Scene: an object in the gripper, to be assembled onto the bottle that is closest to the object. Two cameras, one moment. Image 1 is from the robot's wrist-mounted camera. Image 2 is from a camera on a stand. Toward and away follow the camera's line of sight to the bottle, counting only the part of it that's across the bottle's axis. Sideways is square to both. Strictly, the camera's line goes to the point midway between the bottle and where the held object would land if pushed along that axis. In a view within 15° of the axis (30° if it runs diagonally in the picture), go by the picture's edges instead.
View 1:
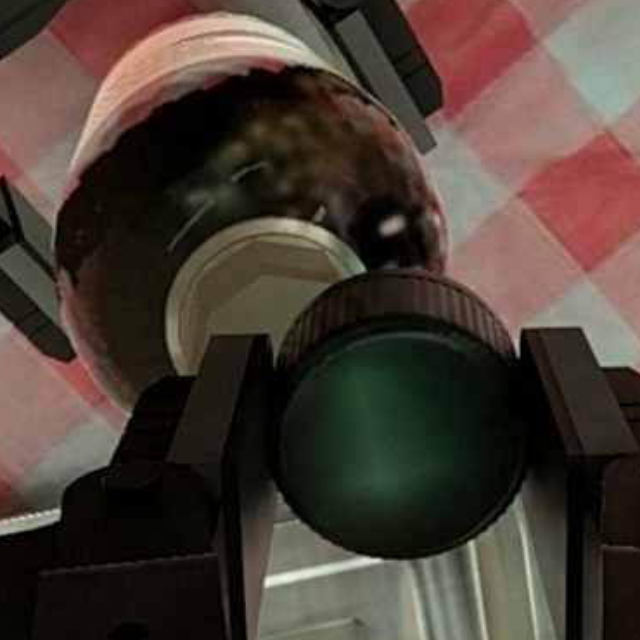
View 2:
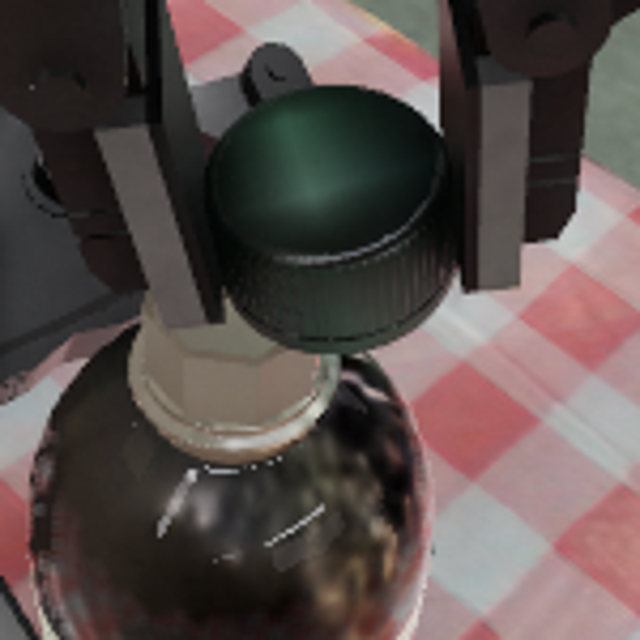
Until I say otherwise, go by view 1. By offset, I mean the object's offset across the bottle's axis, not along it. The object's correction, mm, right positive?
-11.4 mm
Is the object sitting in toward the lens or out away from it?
out
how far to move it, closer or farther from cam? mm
closer, 6.1 mm
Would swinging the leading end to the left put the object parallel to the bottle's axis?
Yes
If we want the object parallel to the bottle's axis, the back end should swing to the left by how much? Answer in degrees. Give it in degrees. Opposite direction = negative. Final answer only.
-10
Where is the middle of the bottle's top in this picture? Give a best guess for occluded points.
(283, 356)
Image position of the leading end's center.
(397, 384)
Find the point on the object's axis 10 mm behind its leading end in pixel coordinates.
(398, 418)
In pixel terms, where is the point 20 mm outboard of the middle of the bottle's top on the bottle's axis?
(301, 412)
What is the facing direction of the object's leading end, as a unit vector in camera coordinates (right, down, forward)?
[0.00, -0.27, 0.96]
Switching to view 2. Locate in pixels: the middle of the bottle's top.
(236, 293)
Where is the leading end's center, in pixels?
(340, 259)
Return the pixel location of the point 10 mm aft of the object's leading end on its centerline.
(332, 209)
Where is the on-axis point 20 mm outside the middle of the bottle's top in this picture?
(238, 185)
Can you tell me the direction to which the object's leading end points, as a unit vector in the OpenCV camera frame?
[0.02, 0.56, 0.83]
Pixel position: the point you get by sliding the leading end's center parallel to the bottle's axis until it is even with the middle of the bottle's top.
(335, 301)
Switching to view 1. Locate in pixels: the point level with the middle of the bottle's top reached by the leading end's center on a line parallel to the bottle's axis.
(385, 362)
